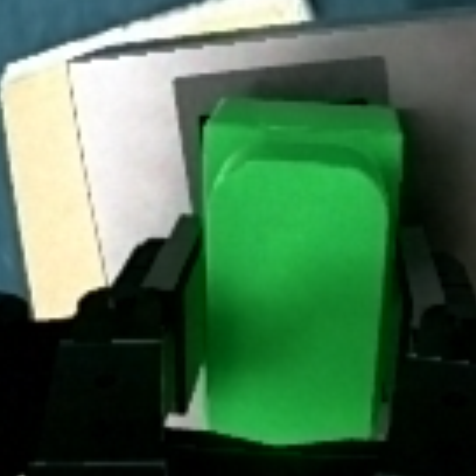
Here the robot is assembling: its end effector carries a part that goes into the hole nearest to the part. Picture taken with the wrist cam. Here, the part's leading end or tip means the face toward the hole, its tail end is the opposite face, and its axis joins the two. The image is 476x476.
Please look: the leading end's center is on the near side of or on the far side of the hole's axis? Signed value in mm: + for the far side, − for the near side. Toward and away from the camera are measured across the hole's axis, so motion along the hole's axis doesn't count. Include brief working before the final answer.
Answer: Leading end at (299, 264), hole at (301, 267)
Gap along the axis ≈ 3.2 mm
Pushed straight in, it lands at (301, 258)
Its miss has a component of 8.5 px to the near side
Scale that way ≈ 4.67 px/mm
Offset = 8.5 / 4.67 = 1.8 mm
Final answer: -1.8
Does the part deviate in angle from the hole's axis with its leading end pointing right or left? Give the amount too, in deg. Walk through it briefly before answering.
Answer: Leading end at (299, 264)
30 mm back along its center line: (293, 331)
If it were straight, that would be at (280, 330)
The difference has a component of 13.4 px right
At about 6.2 px/mm, that's 13.4 / 6.2 = 2.2 mm
Its tail end leans asin(2.2 / 30) = 4° that way, so its leading end points left
Final answer: Left, 4°
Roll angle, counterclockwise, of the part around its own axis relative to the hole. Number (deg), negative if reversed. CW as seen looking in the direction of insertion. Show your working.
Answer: Across its leading end, its midline runs from (218, 259) to (381, 268)
Matched to the hole, that would run from (219, 272) to (381, 255)
So it's rolled about 9° clockwise
Final answer: -9
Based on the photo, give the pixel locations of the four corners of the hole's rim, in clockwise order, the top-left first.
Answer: (197, 115), (367, 99), (396, 402), (244, 411)
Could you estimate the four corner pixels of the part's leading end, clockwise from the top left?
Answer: (221, 97), (394, 107), (370, 408), (217, 400)
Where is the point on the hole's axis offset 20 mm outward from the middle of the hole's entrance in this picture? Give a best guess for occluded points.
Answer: (289, 307)
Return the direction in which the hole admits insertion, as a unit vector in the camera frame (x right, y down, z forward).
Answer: [0.05, -0.27, 0.96]
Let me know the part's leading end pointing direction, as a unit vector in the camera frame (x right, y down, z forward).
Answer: [-0.03, -0.28, 0.96]
